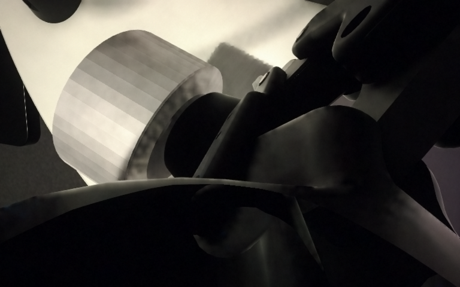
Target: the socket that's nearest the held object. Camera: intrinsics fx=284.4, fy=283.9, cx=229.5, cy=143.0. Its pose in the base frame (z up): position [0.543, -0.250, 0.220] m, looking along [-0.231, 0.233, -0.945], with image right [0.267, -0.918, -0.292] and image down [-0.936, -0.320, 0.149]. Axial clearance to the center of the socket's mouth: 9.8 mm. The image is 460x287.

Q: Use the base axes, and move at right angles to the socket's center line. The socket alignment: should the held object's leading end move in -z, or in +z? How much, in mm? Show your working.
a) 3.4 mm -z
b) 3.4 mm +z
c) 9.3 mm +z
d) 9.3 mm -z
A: Move down in the image ≈ 7.6 mm, along [-0.93, 0.19, 0.33]
Move away from the camera ≈ 12.6 mm, along [-0.32, 0.06, -0.94]
z: 7.6 × 0.33 + 12.6 × -0.94 = -9.3 mm
Answer: d
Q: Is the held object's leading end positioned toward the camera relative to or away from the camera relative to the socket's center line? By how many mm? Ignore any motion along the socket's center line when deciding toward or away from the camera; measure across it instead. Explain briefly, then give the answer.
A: Leading end at (197, 133), socket at (181, 140)
Gap along the axis ≈ 9.8 mm
Pushed straight in, it lands at (181, 123)
Its miss has a component of 8.1 px toward the camera
Scale that way ≈ 0.64 px/mm
Offset = 8.1 / 0.64 = 12.7 mm
Answer: toward, 12.7 mm
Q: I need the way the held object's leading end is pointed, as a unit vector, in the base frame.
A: [0.18, 0.96, -0.19]
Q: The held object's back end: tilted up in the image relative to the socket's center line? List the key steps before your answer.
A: Leading end at (197, 133)
10 mm back along its center line: (212, 143)
If it were straight, that would be at (213, 142)
The difference has a component of 1.1 px down in the image
At about 1.98 px/mm, that's 1.1 / 1.98 = 0.6 mm
Its back end leans asin(0.6 / 10) = 3° that way, so its leading end points up in the image
Answer: no
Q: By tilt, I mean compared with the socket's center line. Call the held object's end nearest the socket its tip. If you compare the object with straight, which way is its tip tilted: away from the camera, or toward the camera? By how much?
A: Away from the camera, 11 degrees
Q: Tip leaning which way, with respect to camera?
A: Away from the camera.
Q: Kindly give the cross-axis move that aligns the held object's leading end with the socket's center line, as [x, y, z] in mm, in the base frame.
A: [-11.1, 2.2, -9.4]
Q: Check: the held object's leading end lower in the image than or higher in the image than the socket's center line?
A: higher
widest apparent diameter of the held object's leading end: 93 px
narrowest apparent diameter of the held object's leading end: 44 px
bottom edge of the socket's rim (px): (154, 184)
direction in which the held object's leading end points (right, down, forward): [-0.78, -0.51, 0.36]
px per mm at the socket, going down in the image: 1.8
